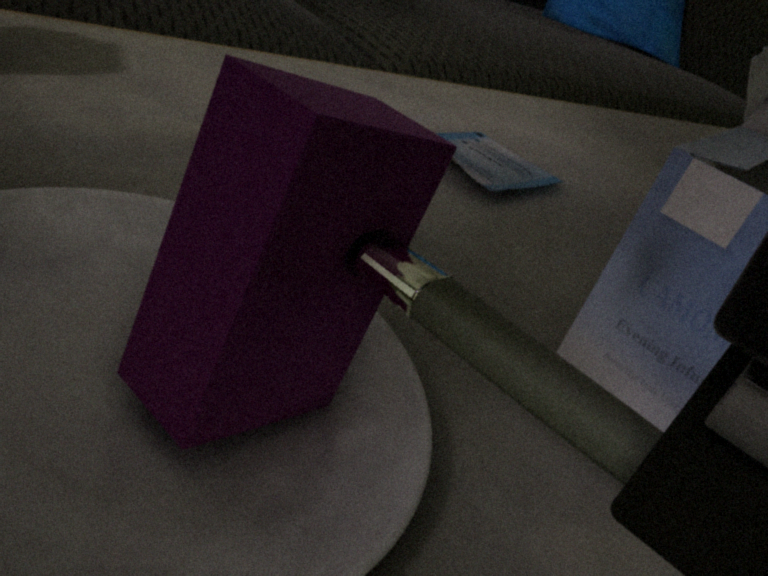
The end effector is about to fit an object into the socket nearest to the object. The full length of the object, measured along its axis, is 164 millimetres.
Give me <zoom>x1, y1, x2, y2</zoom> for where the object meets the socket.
<zoom>230, 120, 620, 510</zoom>
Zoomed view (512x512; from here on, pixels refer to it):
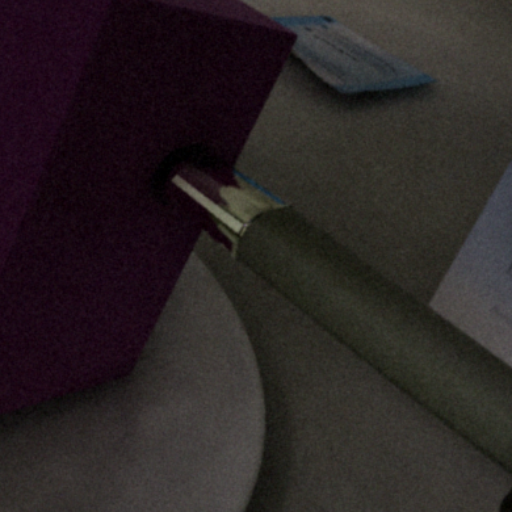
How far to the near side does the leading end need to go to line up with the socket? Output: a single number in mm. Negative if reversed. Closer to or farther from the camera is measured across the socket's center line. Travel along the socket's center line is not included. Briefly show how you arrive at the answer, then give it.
Leading end at (193, 176), socket at (185, 174)
Gap along the axis ≈ 2.4 mm
Pushed straight in, it lands at (183, 168)
Its miss has a component of 5.0 px to the near side
Scale that way ≈ 3.11 px/mm
Offset = 5.0 / 3.11 = 1.6 mm
Answer: -1.6
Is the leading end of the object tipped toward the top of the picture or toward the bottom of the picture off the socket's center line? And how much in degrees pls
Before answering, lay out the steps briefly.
Leading end at (193, 176)
50 mm back along its center line: (442, 373)
If it were straight, that would be at (446, 366)
The difference has a component of 8.5 px toward the bottom of the picture
At about 7.31 px/mm, that's 8.5 / 7.31 = 1.2 mm
Its rear end leans asin(1.2 / 50) = 1° that way, so its leading end points toward the top of the picture
Answer: 1 degree up
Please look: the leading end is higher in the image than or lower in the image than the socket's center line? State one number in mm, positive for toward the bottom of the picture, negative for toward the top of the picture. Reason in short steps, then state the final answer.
Leading end at (193, 176), socket at (185, 174)
Gap along the axis ≈ 2.4 mm
Pushed straight in, it lands at (183, 168)
Its miss has a component of 4.3 px toward the top of the picture
Scale that way ≈ 6.05 px/mm
Offset = 4.3 / 6.05 = 0.7 mm
Answer: -0.7
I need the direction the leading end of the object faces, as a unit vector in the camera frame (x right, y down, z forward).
[-0.68, -0.56, 0.46]
